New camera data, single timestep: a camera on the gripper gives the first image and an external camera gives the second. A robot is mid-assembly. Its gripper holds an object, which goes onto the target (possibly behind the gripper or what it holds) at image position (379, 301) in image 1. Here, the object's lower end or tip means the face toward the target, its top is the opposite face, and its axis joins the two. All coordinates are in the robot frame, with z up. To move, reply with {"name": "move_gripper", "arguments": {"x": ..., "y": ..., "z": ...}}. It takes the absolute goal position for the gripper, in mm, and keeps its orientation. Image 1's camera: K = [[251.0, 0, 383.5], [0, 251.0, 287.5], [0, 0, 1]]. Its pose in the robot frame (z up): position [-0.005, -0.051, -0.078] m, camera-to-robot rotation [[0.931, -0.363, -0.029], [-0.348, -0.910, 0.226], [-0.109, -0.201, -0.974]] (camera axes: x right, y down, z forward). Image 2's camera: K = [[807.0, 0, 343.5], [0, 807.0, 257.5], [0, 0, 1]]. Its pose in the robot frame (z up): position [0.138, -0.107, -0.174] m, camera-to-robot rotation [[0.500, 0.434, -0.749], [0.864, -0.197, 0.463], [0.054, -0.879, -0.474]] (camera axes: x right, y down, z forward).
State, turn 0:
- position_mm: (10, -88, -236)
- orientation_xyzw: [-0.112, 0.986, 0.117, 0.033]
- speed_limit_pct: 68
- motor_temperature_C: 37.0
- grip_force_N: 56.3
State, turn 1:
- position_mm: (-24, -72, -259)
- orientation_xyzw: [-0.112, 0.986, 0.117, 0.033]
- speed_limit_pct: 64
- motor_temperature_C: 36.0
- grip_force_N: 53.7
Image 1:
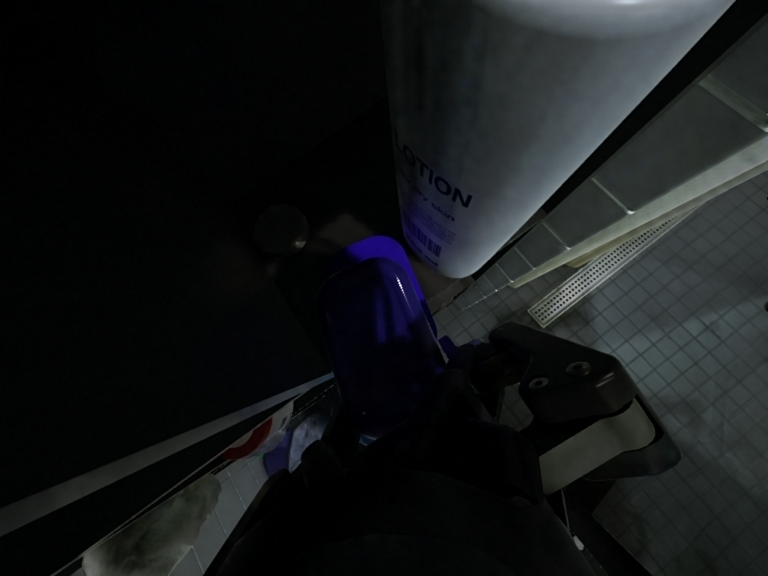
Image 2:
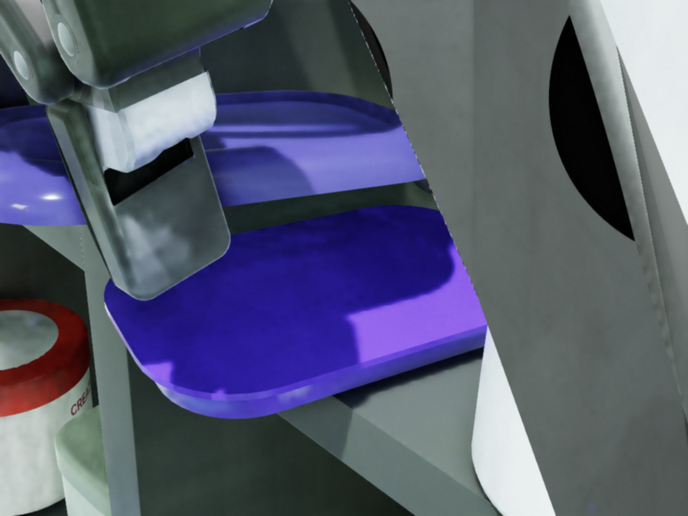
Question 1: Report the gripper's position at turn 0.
(10, -88, -236)
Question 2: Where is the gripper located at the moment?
(-24, -72, -259)
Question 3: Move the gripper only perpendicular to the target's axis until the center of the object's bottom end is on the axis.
{"name": "move_gripper", "arguments": {"x": -16, "y": -41, "z": -259}}
